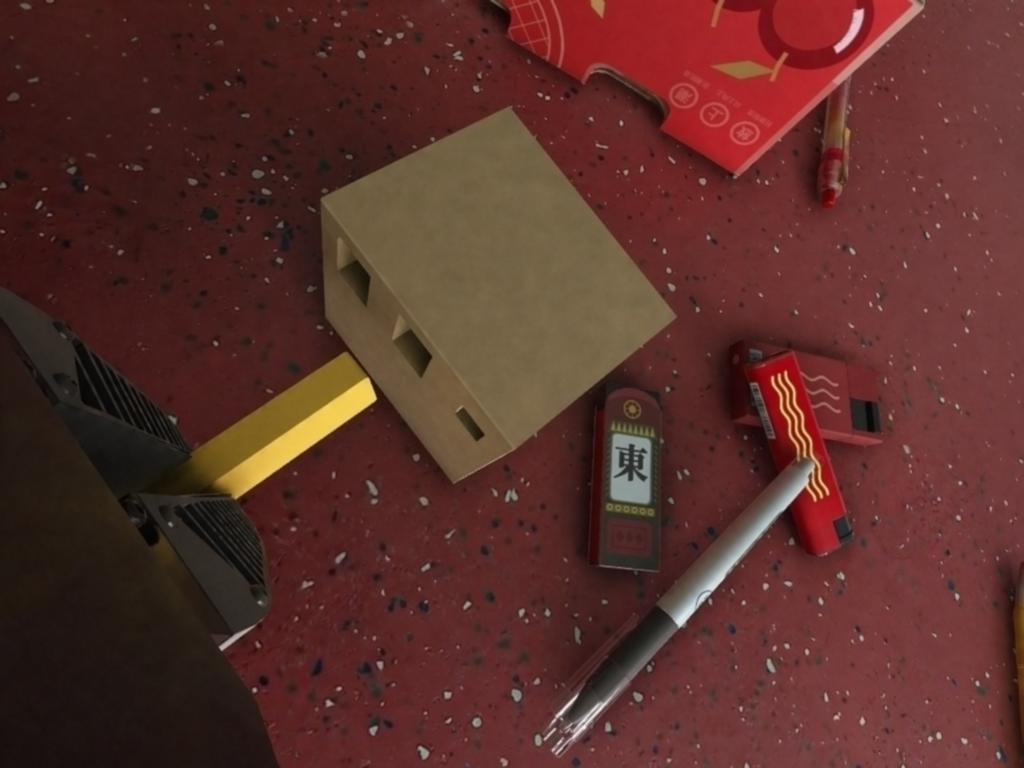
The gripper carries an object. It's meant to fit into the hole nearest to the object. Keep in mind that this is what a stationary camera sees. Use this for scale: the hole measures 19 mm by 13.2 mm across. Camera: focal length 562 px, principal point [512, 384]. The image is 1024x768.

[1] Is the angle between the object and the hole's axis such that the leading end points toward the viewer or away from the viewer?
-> Toward
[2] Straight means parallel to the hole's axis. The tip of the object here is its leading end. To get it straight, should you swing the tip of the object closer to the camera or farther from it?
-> farther
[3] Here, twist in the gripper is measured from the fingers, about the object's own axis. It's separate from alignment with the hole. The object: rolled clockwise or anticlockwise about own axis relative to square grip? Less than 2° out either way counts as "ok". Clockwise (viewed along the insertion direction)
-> Anticlockwise
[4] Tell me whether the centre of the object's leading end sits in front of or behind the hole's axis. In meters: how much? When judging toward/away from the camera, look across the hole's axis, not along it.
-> 0.0016 m in front
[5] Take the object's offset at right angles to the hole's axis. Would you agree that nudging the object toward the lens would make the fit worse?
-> Yes
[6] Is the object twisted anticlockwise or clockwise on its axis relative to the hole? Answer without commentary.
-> Anticlockwise
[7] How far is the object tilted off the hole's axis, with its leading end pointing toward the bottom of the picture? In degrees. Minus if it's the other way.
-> -1
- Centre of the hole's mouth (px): [410, 348]
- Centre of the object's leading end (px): [362, 376]
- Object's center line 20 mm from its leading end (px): [289, 425]
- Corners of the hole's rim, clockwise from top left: [398, 313], [432, 356], [421, 378], [391, 340]
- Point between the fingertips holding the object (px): [166, 515]
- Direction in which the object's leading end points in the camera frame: [0.76, -0.58, 0.31]
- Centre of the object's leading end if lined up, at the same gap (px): [363, 379]
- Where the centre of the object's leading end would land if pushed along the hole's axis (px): [410, 344]
